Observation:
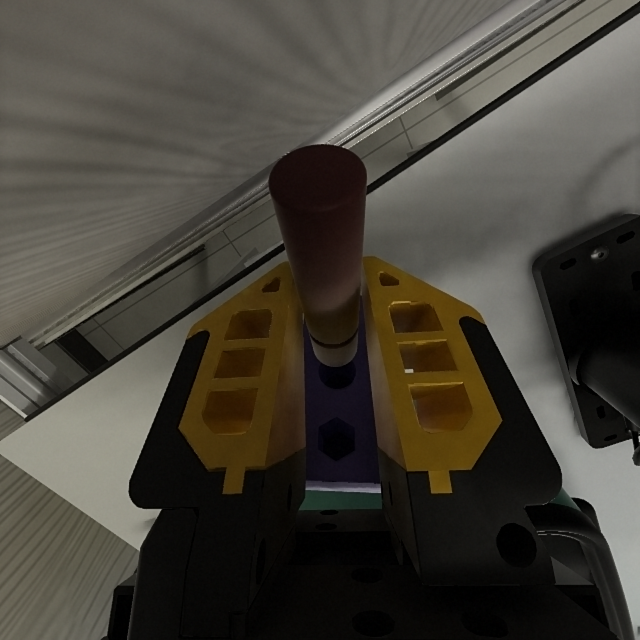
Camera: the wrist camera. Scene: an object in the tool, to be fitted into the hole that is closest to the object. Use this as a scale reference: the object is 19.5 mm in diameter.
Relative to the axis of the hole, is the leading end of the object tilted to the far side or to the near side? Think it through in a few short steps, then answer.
Leading end at (335, 346)
50 mm back along its center line: (328, 283)
If it were straight, that would be at (328, 271)
The difference has a component of 12.2 px to the near side
At about 2.45 px/mm, that's 12.2 / 2.45 = 5.0 mm
Its rear end leans asin(5.0 / 50) = 6° that way, so its leading end points to the far side
=> far side

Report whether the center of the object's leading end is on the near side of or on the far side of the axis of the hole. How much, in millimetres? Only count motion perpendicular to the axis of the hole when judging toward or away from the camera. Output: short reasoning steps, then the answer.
Leading end at (335, 346), hole at (337, 370)
Gap along the axis ≈ 31.6 mm
Pushed straight in, it lands at (337, 374)
Its miss has a component of 4.0 px to the near side
Scale that way ≈ 1.73 px/mm
Offset = 4.0 / 1.73 = 2.3 mm
=> near side, 2.3 mm

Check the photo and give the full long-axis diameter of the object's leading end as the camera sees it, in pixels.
44 px

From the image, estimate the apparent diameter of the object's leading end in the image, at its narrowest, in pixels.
40 px

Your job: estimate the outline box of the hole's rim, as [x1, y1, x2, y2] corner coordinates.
[318, 354, 356, 388]

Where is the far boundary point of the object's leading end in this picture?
(333, 327)

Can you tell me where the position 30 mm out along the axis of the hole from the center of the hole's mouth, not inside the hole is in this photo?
(334, 344)

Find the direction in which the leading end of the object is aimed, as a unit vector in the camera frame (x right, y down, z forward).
[0.09, 0.46, 0.88]
